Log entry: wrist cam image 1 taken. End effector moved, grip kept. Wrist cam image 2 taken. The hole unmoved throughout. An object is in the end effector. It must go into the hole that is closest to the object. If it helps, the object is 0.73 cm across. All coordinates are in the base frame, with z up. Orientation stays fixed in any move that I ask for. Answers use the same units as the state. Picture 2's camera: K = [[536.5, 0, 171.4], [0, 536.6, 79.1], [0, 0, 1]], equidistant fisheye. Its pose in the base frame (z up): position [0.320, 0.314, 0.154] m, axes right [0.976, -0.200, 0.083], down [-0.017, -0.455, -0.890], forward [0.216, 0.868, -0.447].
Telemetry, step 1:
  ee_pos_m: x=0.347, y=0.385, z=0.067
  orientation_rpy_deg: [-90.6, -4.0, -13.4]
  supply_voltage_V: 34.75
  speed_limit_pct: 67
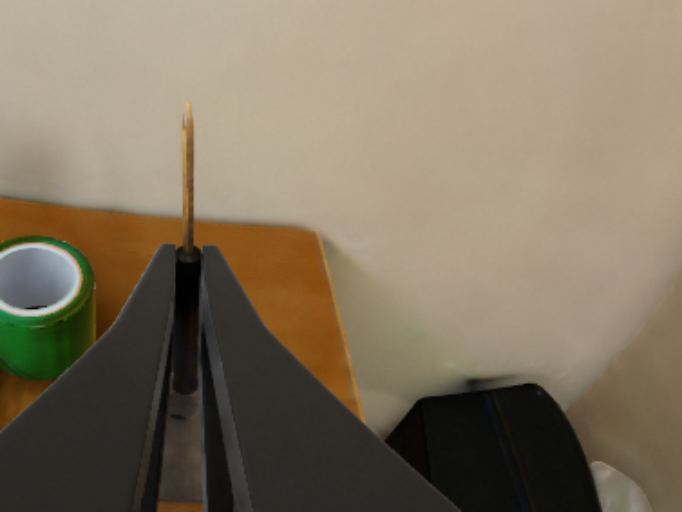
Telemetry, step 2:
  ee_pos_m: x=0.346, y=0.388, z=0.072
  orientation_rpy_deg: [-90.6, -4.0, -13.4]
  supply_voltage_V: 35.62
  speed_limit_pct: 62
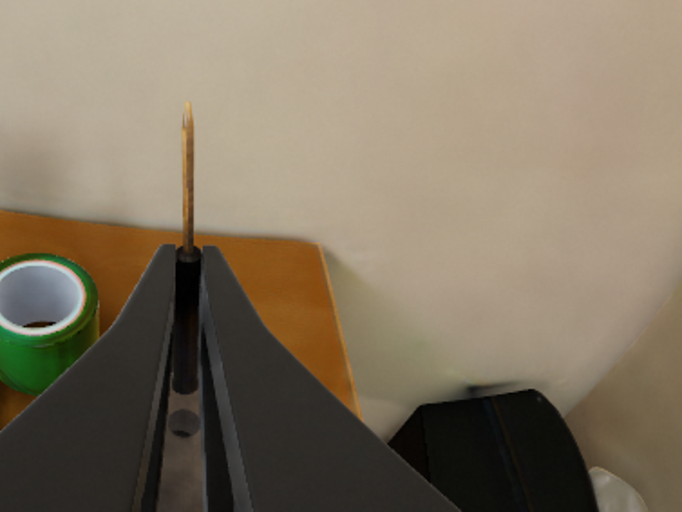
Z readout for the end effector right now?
0.072
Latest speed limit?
62%
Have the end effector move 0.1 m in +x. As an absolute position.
x=0.446, y=0.388, z=0.072
